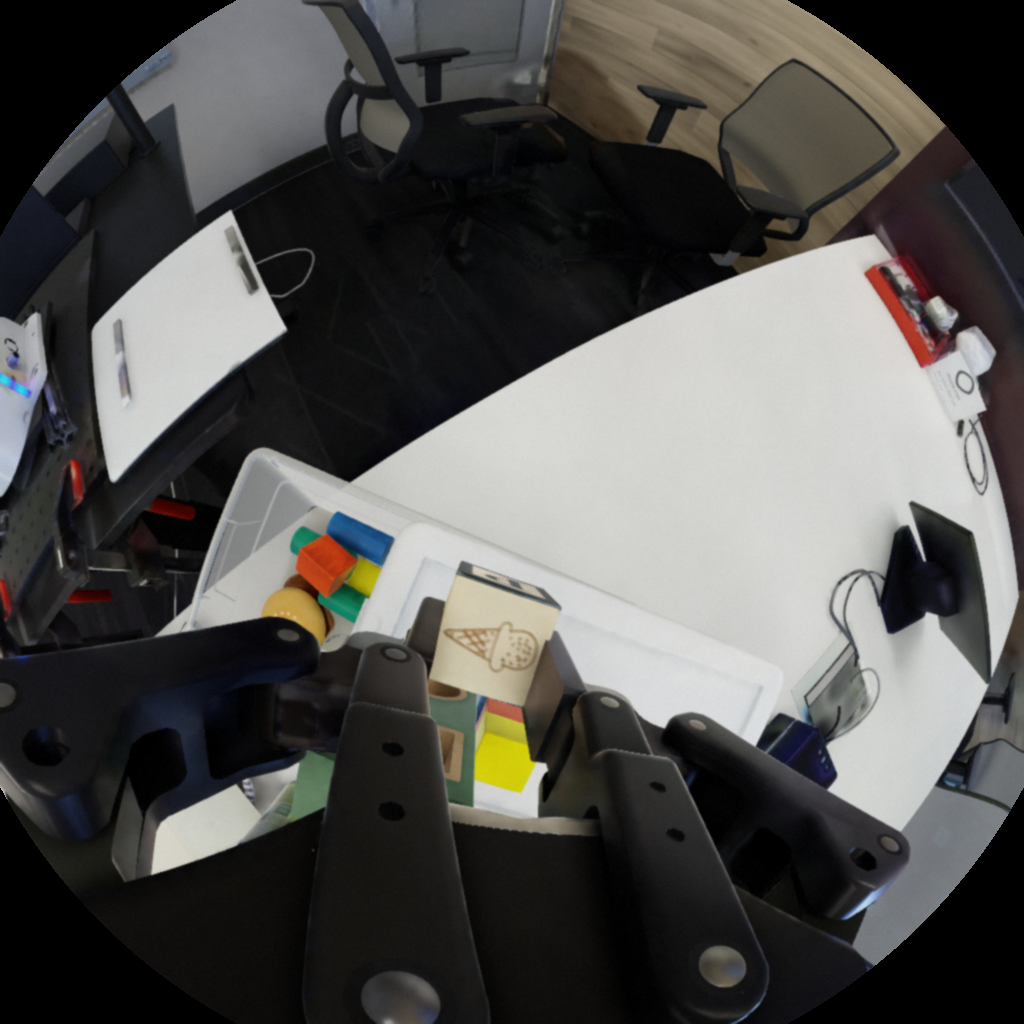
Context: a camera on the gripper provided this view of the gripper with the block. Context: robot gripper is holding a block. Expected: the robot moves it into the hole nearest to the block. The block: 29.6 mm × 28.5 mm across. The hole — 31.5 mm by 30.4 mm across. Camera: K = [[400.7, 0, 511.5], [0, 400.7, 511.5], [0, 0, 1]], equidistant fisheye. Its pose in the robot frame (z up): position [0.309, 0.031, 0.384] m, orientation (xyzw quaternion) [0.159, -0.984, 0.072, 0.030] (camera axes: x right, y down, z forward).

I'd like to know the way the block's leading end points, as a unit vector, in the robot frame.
[0.03, 0.99, -0.10]
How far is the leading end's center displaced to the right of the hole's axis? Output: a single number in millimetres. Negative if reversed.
13.8
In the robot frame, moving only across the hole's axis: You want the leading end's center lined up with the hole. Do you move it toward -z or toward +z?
-z
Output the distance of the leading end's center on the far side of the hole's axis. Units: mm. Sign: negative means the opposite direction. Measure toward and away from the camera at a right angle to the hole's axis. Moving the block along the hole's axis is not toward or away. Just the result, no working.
-2.1
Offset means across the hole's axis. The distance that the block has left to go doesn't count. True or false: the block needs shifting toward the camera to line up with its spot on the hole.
False
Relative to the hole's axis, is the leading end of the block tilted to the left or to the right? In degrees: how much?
Left, 2 degrees
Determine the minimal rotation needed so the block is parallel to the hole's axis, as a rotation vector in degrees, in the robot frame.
[6, 0, 1]
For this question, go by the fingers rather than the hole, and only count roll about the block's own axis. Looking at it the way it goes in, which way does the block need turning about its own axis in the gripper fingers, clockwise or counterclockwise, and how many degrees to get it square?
2° counterclockwise
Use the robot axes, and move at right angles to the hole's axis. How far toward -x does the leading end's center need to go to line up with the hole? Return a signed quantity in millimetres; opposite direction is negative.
-13.8
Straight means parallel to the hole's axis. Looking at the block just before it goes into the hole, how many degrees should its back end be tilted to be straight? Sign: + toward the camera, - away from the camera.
-6°
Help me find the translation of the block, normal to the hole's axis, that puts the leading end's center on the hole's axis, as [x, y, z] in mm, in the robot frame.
[13.8, 0.0, -2.3]
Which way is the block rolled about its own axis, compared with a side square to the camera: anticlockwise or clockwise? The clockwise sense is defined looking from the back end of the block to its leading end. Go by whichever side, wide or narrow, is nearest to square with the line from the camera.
Anticlockwise
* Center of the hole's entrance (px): x=406, y=736
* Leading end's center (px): x=472, y=674
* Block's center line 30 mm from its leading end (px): x=506, y=584
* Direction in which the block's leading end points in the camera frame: [-0.34, 0.94, -0.05]
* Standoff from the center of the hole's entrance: 28.6 mm
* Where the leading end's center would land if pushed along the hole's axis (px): x=446, y=753
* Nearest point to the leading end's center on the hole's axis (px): x=430, y=659
